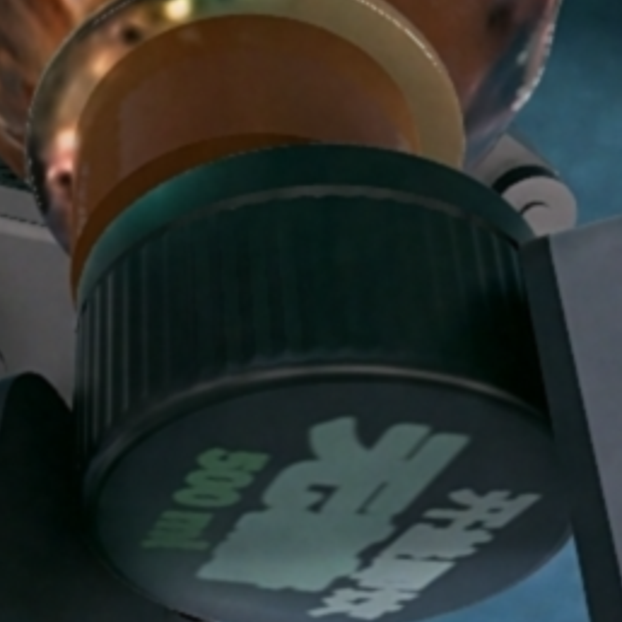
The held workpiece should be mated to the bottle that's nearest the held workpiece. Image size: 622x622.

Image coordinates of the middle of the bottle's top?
[256, 288]
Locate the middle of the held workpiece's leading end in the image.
[314, 309]
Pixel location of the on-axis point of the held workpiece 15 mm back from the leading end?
[325, 509]
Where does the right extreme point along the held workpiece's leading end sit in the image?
[549, 298]
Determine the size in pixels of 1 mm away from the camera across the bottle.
11.3
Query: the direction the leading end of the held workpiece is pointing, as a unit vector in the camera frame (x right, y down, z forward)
[-0.03, -0.75, 0.66]
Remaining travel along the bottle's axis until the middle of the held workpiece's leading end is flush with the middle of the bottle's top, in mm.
3.0 mm
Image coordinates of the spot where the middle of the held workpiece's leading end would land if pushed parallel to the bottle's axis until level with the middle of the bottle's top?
[312, 279]
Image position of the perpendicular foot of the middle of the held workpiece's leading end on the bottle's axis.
[257, 318]
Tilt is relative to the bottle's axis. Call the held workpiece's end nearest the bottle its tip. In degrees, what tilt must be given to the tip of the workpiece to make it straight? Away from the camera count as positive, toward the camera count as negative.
+9°
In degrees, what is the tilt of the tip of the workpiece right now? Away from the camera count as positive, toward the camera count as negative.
-9°
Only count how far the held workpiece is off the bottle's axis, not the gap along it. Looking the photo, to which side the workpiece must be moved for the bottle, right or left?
Left
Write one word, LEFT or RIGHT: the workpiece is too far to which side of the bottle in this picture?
RIGHT
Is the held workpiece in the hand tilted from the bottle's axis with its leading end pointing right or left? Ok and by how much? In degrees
Right, 1°
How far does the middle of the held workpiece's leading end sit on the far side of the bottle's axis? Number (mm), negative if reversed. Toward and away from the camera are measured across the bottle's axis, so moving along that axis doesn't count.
-0.5
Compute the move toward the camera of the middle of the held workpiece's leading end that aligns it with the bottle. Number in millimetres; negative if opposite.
-0.5
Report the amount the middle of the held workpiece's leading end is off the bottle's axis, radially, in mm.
3.8 mm
